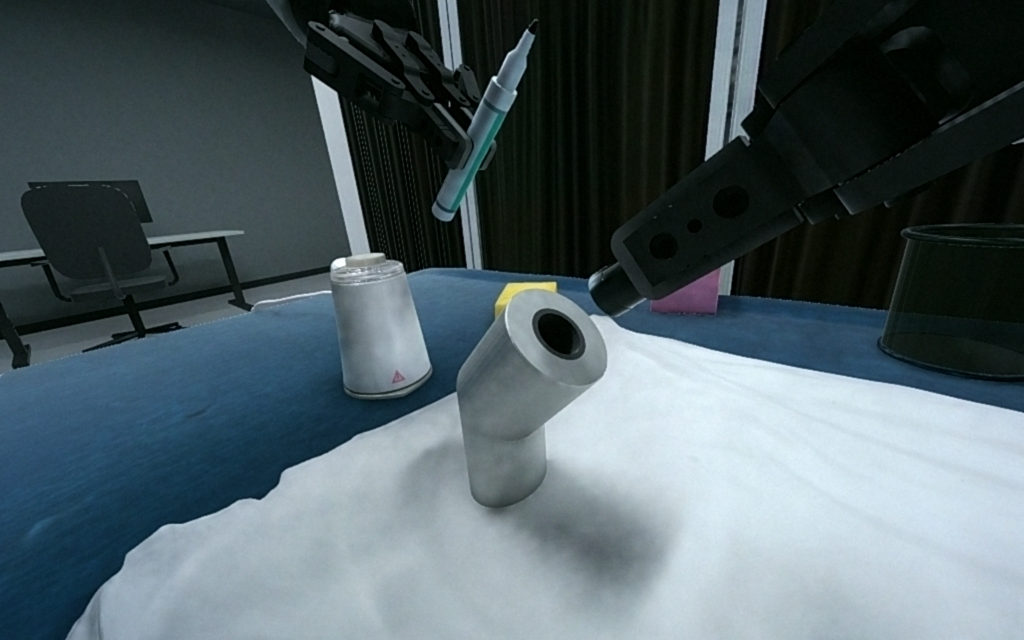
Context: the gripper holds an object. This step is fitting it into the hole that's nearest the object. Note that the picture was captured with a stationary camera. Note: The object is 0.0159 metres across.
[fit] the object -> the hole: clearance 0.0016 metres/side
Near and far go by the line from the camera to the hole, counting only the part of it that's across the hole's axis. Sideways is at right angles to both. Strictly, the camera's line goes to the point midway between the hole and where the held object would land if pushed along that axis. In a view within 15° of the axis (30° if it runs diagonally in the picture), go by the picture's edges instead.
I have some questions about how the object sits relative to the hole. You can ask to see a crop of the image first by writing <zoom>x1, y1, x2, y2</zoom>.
<zoom>520, 250, 670, 400</zoom>
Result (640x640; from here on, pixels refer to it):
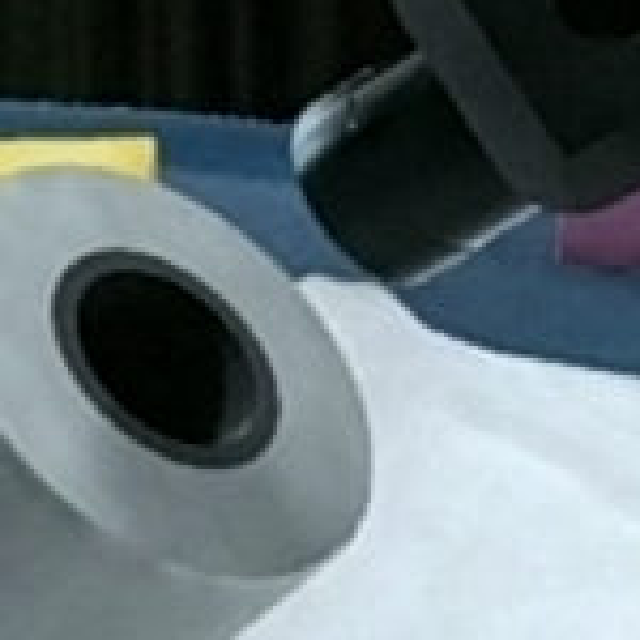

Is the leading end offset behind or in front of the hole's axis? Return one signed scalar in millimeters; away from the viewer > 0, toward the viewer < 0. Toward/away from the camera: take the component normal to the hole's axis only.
-0.5
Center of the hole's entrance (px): (168, 354)
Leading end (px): (363, 195)
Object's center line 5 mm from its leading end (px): (412, 164)
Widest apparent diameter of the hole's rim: 215 px
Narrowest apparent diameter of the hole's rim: 134 px
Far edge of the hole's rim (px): (213, 309)
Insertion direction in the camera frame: [-0.45, 0.59, 0.67]
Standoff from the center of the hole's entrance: 25.5 mm
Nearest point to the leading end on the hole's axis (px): (342, 171)
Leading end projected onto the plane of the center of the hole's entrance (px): (185, 376)
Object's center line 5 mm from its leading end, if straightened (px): (403, 153)
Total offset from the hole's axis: 2.5 mm
